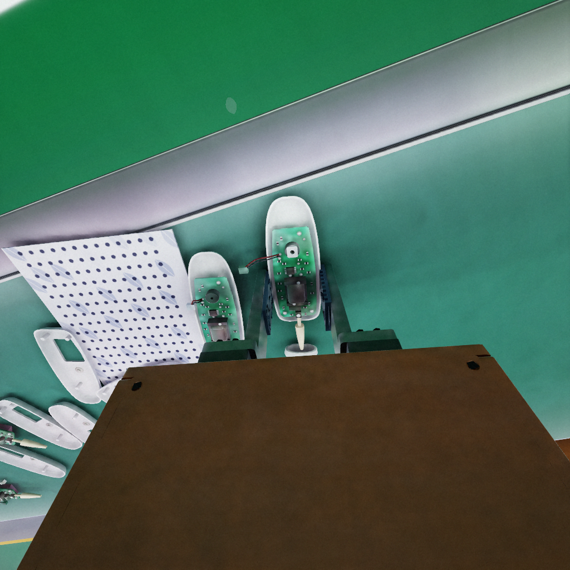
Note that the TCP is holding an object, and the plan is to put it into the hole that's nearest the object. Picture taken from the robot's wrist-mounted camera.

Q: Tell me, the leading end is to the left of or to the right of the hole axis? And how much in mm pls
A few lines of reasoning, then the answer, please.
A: Leading end at (301, 348), hole at (301, 348)
Gap along the axis ≈ 0.7 mm
Pushed straight in, it lands at (301, 349)
Its miss has a component of 0.7 px to the right
Scale that way ≈ 1.23 px/mm
Offset = 0.7 / 1.23 = 0.6 mm
Answer: 0.6 mm right
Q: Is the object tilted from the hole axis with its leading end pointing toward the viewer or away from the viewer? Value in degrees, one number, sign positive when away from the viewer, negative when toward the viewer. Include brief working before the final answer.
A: If it were straight, the object would be seen about 46° from end-on
It's seen about 46° from end-on
Its tail end leans 46 - 46 = 0°
Answer: 0
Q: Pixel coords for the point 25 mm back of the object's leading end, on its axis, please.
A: (299, 324)
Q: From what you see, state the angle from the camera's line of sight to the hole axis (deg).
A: 46
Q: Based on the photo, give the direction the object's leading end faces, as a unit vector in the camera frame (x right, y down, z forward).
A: [0.10, 0.85, 0.52]
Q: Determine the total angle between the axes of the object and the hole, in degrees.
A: 5
